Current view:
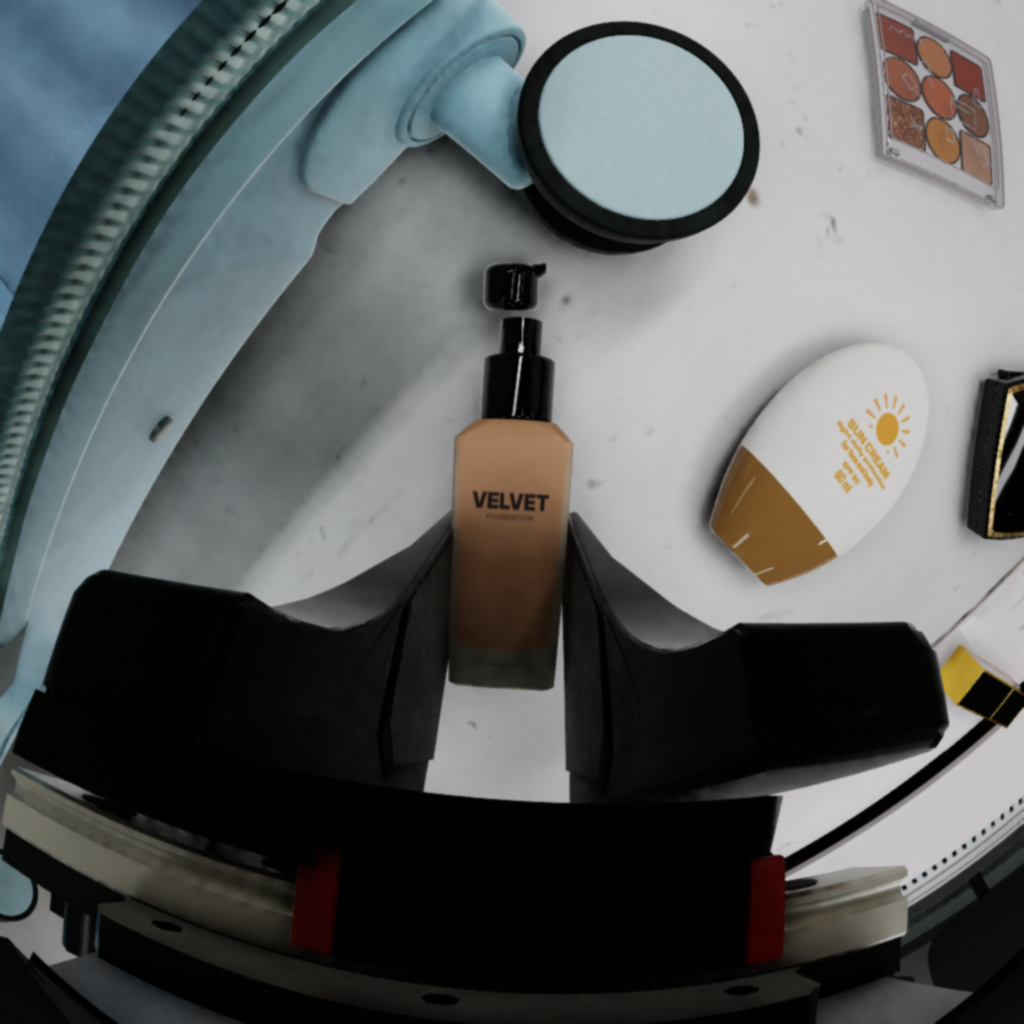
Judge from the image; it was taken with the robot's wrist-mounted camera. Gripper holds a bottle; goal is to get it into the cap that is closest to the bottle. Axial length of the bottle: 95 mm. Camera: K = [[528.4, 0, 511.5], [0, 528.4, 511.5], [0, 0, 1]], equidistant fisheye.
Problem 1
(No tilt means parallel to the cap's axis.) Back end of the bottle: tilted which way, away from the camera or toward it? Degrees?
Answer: Toward the camera, 16°
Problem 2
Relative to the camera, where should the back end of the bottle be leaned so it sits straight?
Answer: Away from the camera
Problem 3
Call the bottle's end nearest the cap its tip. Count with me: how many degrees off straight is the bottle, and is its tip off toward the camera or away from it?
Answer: 16 degrees, away from the camera.
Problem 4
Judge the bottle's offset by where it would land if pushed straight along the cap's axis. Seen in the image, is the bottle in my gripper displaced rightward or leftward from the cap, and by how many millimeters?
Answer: Rightward, 3 mm
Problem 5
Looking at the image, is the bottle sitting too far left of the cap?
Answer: No
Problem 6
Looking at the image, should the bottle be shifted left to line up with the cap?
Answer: Yes
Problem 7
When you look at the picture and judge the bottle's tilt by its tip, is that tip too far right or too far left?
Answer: The tip is too far right.
